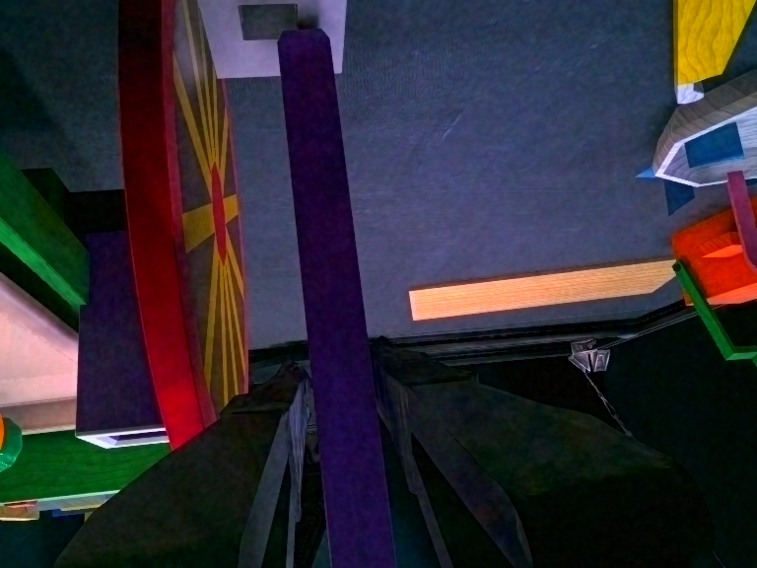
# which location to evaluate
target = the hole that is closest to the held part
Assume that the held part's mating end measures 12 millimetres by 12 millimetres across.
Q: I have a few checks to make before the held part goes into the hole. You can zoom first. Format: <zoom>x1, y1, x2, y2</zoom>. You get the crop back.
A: <zoom>210, 0, 430, 220</zoom>
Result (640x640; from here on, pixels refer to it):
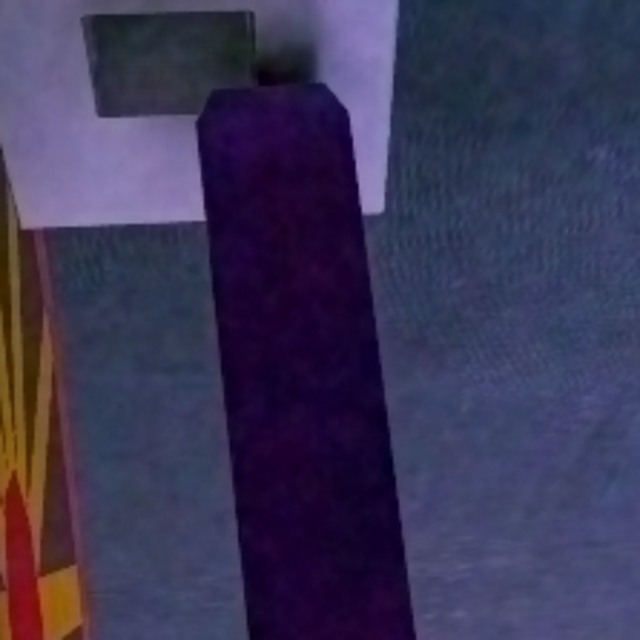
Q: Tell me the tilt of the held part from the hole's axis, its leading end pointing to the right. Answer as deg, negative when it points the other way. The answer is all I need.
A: -1.3
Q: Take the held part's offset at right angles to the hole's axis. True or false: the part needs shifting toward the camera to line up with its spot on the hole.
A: True
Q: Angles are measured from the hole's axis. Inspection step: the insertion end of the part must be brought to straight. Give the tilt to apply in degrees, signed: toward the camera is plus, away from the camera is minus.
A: 1.8°
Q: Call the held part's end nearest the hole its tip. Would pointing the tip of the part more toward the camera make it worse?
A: No
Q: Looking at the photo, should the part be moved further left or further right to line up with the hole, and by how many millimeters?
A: Further left, 7.4 mm
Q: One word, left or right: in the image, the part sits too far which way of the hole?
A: right
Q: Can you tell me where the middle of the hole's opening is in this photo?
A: (173, 65)
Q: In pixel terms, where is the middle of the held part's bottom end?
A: (270, 118)
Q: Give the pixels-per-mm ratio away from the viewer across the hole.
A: 7.8
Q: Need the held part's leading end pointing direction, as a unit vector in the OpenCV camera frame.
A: [-0.13, -0.96, 0.27]
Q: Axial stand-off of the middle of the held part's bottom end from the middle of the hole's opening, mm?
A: 2.9 mm
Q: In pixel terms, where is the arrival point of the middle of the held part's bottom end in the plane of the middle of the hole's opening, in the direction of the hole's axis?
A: (267, 87)
